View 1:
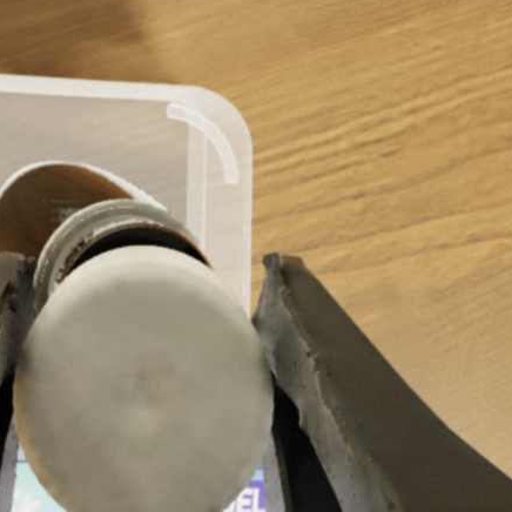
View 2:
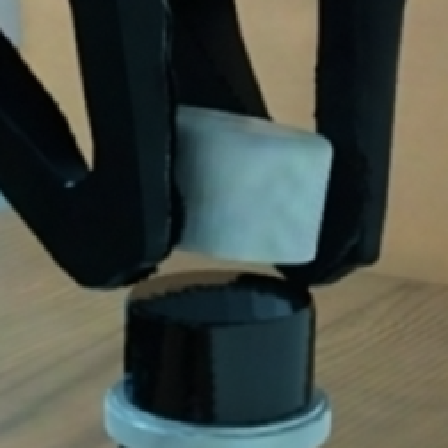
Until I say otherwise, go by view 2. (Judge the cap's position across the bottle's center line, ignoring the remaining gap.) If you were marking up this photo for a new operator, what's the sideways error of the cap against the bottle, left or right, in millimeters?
Left, 2.9 mm
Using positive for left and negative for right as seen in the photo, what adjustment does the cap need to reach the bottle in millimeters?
-2.9 mm
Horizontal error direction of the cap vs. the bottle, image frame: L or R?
L
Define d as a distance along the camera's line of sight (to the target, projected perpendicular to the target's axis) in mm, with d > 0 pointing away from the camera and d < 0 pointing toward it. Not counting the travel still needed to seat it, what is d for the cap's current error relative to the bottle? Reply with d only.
4.2
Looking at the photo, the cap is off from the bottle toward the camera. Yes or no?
No
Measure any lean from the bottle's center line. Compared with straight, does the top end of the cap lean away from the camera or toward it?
away
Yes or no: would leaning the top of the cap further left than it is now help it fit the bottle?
yes
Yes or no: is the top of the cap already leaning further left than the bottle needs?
no
